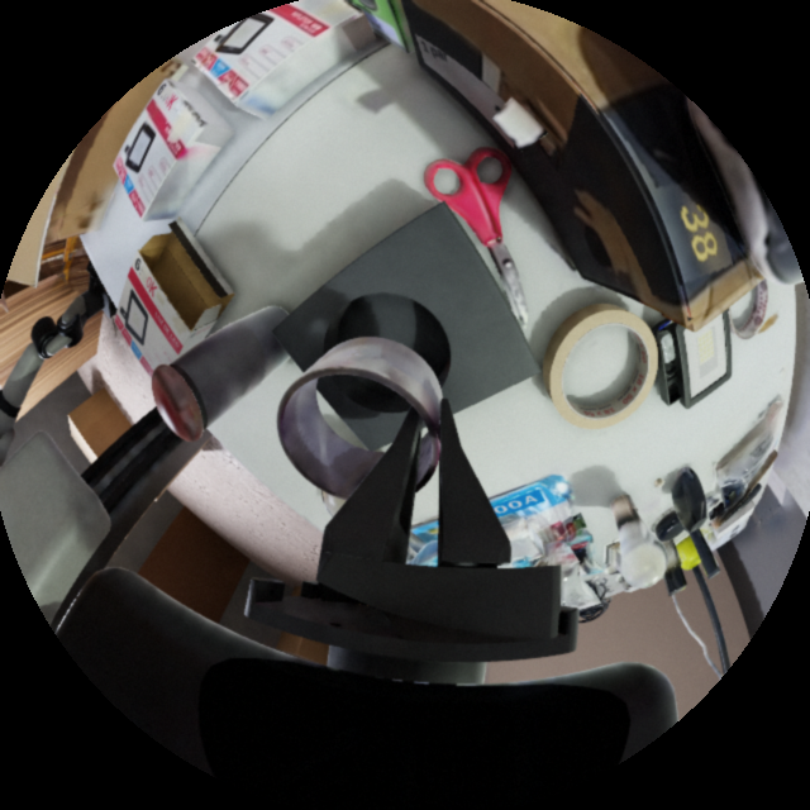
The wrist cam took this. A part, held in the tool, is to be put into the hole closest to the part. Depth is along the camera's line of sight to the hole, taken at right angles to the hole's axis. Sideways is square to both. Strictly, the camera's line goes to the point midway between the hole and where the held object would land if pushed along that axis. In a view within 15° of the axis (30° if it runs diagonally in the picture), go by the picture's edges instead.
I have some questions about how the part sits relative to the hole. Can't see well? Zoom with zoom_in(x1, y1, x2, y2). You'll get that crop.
zoom_in(180, 230, 490, 540)
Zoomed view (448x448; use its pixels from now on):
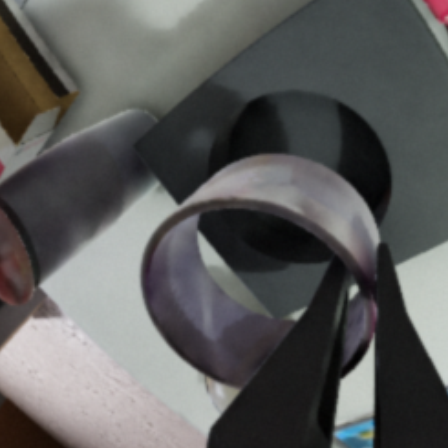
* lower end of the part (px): [281, 248]
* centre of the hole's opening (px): [296, 183]
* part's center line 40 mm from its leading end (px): [253, 308]
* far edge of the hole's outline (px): [262, 253]
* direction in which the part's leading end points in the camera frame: [0.13, -0.49, 0.86]
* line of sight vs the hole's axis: 25°
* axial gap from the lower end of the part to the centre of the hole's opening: 22.3 mm
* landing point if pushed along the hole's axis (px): [292, 223]

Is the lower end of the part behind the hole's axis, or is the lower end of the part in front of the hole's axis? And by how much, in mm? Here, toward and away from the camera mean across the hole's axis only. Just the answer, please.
behind, 18.3 mm

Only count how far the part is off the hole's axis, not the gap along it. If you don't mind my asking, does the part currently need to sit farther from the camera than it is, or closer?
closer
